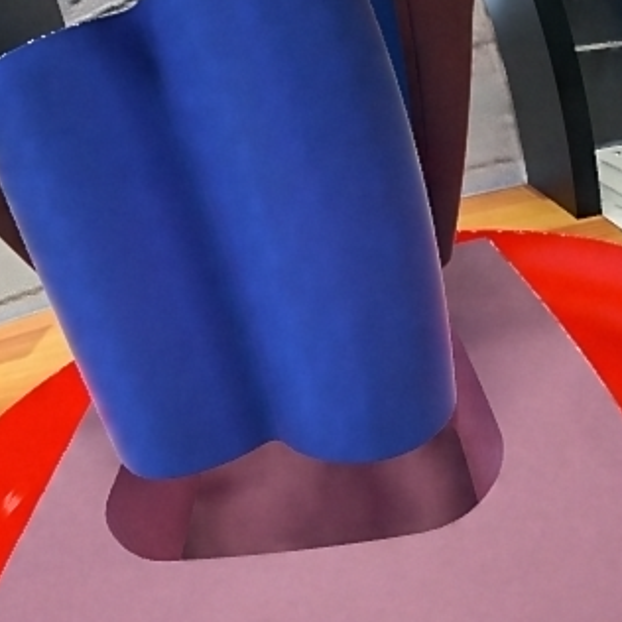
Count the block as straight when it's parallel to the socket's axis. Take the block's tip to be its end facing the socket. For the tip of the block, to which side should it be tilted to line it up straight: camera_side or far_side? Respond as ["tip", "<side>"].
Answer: ["tip", "far_side"]
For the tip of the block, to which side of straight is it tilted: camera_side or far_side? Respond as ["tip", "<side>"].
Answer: ["tip", "camera_side"]
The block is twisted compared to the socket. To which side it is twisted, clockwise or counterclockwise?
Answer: Clockwise
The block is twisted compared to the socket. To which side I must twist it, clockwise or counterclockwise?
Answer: Counterclockwise
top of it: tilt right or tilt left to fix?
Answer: left
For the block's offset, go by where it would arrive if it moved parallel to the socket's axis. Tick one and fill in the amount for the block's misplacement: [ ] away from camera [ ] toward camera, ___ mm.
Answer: Away from camera, 2.1 mm
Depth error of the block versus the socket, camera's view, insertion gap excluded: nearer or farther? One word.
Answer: farther
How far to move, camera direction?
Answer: 2.1 mm toward the camera.
